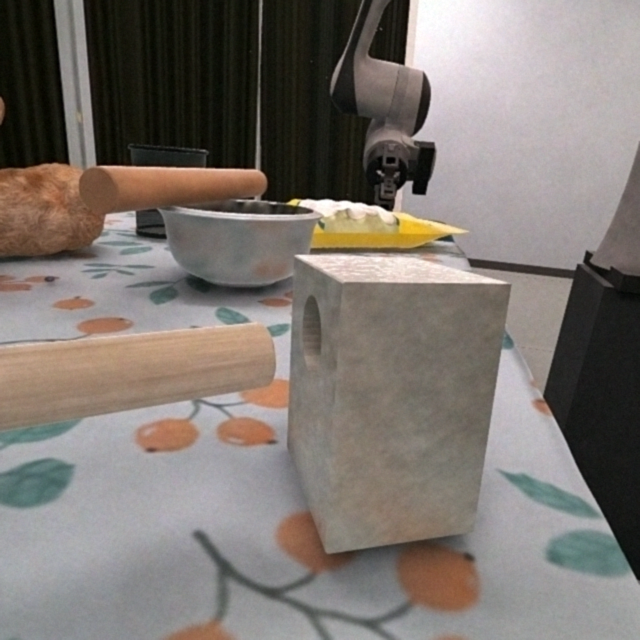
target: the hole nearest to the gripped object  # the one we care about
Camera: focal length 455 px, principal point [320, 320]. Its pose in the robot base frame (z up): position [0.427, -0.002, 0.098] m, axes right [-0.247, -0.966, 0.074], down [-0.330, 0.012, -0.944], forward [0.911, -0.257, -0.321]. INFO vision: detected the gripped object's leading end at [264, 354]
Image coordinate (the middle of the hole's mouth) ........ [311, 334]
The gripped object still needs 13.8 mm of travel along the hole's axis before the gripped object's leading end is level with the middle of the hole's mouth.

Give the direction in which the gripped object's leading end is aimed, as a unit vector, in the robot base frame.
[0.25, -0.97, 0.00]
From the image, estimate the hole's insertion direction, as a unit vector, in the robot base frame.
[0.00, -1.00, 0.00]
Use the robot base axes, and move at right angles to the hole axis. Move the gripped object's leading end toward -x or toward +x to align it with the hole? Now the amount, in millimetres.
+x, 6.1 mm
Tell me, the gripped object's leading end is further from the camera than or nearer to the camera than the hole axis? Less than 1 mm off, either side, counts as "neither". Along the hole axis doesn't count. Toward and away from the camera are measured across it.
nearer
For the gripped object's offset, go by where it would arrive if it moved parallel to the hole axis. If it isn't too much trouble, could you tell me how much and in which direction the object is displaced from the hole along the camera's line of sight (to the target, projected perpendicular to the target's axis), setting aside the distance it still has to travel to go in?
4.5 mm toward the camera
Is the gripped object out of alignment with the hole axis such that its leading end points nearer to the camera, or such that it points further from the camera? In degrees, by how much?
further, 13 deg
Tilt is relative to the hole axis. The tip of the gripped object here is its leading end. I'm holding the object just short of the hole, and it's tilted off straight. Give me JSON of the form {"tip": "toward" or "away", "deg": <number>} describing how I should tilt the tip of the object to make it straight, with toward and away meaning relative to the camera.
{"tip": "toward", "deg": 13}
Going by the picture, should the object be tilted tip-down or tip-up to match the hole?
tip-down
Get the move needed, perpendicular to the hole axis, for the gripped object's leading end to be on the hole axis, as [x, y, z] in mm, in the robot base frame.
[6.1, 0.0, 2.9]
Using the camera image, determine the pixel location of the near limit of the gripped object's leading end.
[277, 354]
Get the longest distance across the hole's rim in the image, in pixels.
79 px
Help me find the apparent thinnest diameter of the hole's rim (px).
19 px
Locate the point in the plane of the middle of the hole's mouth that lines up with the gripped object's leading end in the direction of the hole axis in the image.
[315, 352]
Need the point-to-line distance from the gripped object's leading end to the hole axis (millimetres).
6.8 mm
